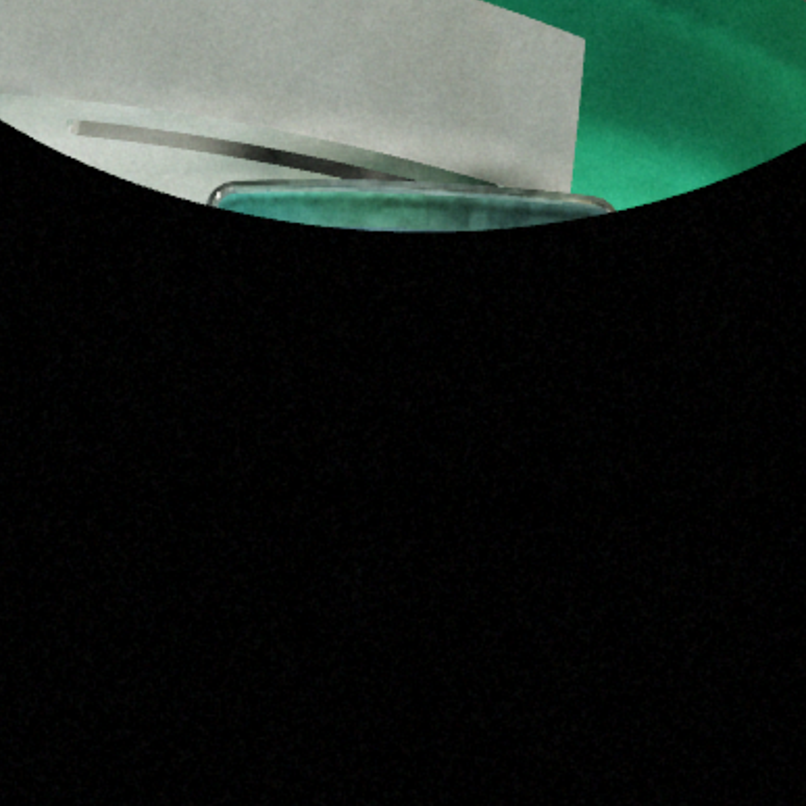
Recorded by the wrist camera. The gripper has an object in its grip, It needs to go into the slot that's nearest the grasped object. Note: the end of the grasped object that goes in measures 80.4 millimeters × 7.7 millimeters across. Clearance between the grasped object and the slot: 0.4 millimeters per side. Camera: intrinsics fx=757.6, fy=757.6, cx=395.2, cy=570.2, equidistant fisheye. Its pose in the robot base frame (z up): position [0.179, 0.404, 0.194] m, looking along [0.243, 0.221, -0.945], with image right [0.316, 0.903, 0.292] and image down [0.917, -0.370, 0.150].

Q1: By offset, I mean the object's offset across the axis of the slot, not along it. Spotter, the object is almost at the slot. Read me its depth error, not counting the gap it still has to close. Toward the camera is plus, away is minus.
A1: +9.0 mm

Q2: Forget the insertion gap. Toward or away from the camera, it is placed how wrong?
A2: Too much toward the camera

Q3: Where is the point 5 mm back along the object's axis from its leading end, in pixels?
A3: (414, 209)

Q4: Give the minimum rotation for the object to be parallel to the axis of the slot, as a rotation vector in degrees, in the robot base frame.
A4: [0, 1, -6]

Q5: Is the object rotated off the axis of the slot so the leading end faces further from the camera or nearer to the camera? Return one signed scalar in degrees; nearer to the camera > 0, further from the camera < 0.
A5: 0

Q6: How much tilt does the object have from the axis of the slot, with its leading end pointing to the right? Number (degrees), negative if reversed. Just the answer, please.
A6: -7

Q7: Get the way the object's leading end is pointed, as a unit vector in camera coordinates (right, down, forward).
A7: [0.04, -0.99, -0.13]

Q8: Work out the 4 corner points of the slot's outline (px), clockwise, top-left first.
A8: (65, 118), (453, 190), (440, 202), (70, 134)

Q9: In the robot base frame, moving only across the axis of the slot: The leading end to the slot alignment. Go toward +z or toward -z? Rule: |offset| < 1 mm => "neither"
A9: -z

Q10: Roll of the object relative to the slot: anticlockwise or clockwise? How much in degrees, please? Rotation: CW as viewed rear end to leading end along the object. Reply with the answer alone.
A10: anticlockwise, 16°

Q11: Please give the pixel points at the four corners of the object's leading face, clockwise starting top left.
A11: (216, 179), (612, 196), (602, 209), (224, 192)

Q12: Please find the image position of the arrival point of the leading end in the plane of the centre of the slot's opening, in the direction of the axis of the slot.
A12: (419, 162)

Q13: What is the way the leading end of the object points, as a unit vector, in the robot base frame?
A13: [-0.93, 0.37, -0.02]

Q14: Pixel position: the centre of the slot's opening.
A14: (261, 154)

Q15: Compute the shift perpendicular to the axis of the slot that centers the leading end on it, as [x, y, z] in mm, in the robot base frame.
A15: [-14.1, -26.2, -13.7]
